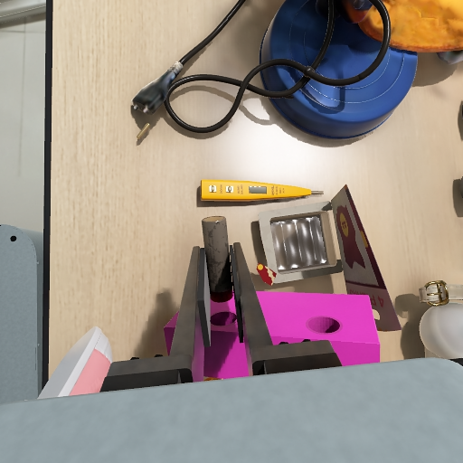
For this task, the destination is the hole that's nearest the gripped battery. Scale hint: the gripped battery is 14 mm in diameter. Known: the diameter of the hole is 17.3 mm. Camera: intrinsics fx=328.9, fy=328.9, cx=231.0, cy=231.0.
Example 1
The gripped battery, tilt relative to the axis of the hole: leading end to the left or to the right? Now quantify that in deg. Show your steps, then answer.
Leading end at (221, 299)
50 mm back along its center line: (213, 219)
If it were straight, that would be at (212, 218)
The difference has a component of 0.9 px to the right
At about 1.77 px/mm, that's 0.9 / 1.77 = 0.5 mm
Its tail end leans asin(0.5 / 50) = 1° that way, so its leading end points to the left
So: 1° left
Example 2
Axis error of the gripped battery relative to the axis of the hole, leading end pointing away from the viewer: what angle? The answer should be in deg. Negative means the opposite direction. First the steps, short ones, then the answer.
If it were straight, the gripped battery would be seen about 64° from end-on
It's seen about 63° from end-on
Its tail end leans 64 - 63 = 1° toward the viewer, so its leading end points away from the viewer
So: 1
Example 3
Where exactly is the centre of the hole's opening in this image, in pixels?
(223, 318)
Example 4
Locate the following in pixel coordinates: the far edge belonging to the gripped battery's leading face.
(221, 294)
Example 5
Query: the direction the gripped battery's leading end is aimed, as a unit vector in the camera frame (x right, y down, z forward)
[0.08, 0.96, 0.27]
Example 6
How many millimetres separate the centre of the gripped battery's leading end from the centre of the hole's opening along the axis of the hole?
14.0 mm
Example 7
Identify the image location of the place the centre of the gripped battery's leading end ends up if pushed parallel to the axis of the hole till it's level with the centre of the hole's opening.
(224, 319)
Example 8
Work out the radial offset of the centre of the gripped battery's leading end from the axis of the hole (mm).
2.1
